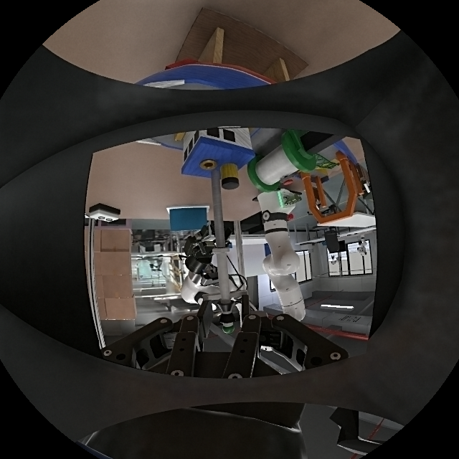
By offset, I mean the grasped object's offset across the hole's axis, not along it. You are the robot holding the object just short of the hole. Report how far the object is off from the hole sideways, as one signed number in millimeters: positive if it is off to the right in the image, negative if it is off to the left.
+5.7 mm
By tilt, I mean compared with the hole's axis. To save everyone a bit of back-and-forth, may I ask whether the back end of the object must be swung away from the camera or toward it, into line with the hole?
Toward
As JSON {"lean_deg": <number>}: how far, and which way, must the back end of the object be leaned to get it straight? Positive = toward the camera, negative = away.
{"lean_deg": 5.9}
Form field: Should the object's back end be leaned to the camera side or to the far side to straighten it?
The back end should be leaned 5.9° to the camera side.
